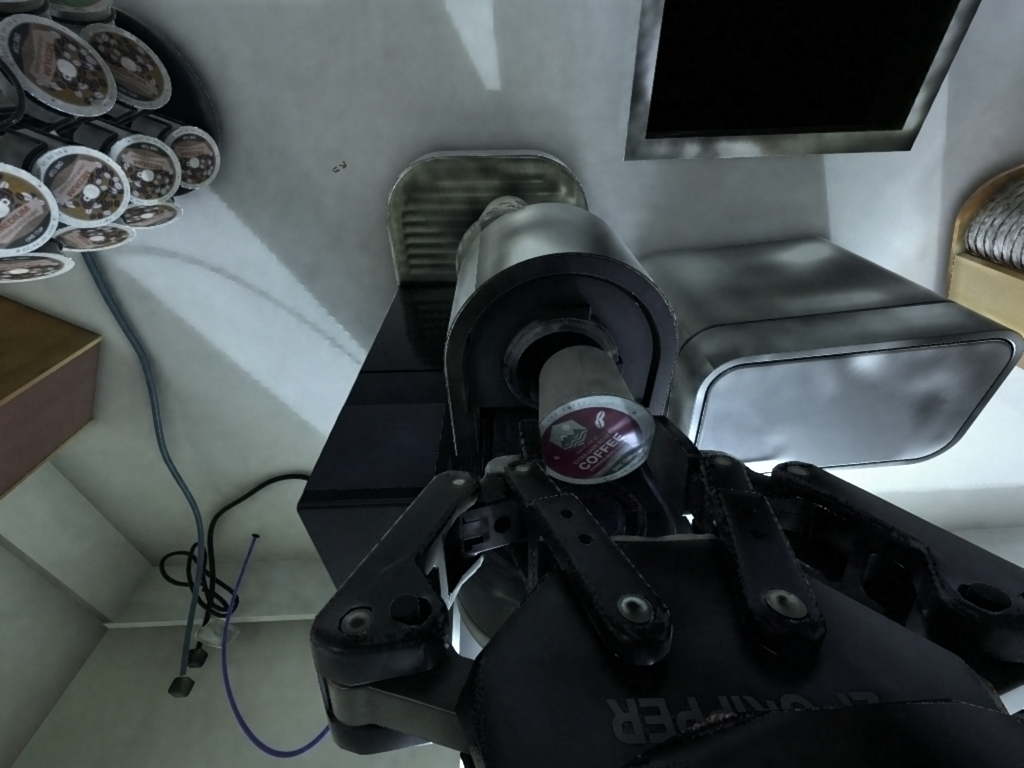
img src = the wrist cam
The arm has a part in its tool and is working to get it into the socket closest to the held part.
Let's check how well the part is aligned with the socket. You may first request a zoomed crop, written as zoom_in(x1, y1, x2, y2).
zoom_in(430, 230, 670, 470)
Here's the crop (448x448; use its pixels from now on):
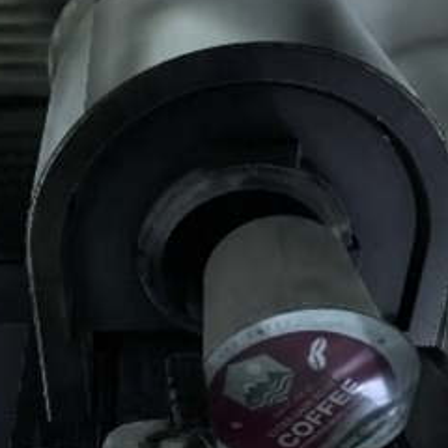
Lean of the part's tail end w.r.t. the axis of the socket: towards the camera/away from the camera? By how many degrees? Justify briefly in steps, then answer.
If it were straight, the part would be seen about 37° from end-on
It's seen about 38° from end-on
Its tail end leans 38 - 37 = 1° away from the camera, so its leading end points towards the camera
Answer: 1° away
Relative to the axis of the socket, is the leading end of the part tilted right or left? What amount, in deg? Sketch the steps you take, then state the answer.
Leading end at (275, 274)
30 mm back along its center line: (294, 352)
If it were straight, that would be at (296, 350)
The difference has a component of 2.2 px left
At about 4.44 px/mm, that's 2.2 / 4.44 = 0.5 mm
Its tail end leans asin(0.5 / 30) = 1° that way, so its leading end points right
Answer: 1° right
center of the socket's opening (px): (246, 265)
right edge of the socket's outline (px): (331, 243)
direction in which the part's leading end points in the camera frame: [-0.02, -0.61, 0.79]
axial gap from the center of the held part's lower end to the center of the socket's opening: 7.6 mm
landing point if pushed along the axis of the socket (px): (271, 258)
